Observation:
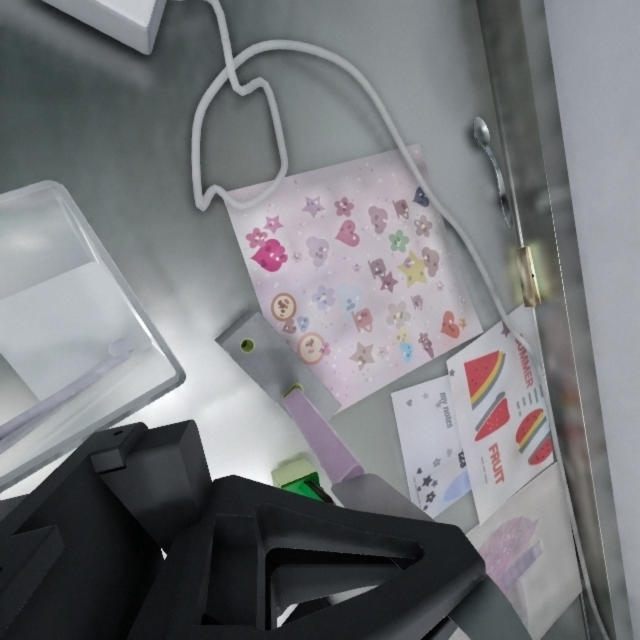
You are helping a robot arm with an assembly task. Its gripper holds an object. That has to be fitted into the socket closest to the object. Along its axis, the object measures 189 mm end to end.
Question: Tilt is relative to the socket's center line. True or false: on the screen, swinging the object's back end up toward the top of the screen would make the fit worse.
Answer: False
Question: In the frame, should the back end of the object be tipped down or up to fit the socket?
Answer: up
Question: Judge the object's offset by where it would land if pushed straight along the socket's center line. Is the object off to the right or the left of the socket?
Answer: It's off to the left.
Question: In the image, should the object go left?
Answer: No
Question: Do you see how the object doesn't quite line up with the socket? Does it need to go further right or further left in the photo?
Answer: It needs to go further right.
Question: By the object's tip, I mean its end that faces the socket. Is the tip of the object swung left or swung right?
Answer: It's swung right.
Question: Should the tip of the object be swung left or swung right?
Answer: It should be swung left.
